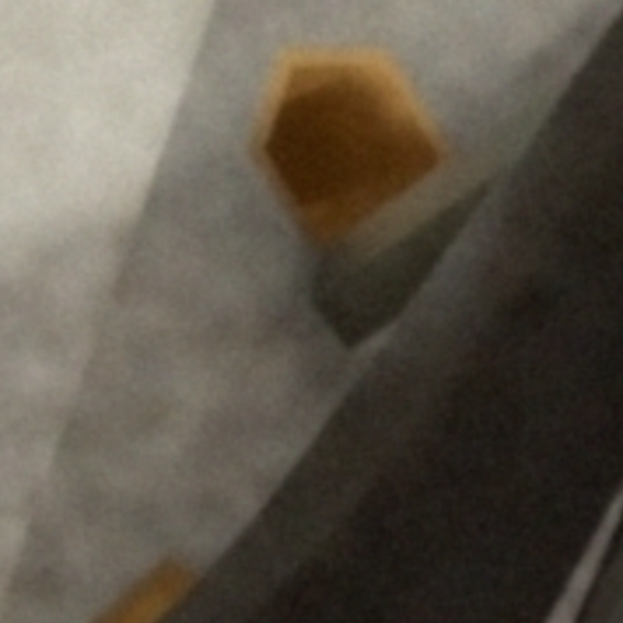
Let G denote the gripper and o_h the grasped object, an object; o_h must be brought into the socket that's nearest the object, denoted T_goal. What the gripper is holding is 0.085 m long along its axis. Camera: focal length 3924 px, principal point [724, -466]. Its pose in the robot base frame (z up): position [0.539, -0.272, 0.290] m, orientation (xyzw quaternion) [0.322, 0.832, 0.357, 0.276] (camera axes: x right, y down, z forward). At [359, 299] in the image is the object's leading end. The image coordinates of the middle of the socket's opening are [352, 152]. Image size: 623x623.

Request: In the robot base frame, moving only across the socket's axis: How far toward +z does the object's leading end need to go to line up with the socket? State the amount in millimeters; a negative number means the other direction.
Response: -6

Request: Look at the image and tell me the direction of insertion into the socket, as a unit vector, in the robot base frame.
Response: [1.00, 0.00, 0.00]

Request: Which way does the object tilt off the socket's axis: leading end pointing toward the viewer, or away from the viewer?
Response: toward

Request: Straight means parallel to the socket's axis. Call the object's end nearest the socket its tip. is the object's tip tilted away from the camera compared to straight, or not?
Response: no

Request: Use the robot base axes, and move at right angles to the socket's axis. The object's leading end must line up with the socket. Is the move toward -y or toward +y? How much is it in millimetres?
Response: -y, 2 mm

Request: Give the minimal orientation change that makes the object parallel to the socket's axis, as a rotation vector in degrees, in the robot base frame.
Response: [0, 11, -2]

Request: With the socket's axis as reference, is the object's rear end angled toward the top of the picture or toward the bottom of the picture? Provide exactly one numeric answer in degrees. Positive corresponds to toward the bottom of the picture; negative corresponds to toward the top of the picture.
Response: -9

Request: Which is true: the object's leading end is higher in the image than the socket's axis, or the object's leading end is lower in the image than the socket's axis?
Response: lower

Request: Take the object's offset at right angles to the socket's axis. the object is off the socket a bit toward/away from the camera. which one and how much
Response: toward, 3 mm

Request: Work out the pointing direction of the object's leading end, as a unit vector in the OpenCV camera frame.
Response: [-0.64, 0.50, 0.58]

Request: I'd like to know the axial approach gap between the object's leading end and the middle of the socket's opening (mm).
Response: 1 mm

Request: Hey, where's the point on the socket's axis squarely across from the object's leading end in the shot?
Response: [367, 146]

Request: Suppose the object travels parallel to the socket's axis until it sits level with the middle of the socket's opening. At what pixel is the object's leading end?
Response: [343, 304]

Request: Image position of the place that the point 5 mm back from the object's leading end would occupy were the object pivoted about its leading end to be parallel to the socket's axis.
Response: [428, 274]
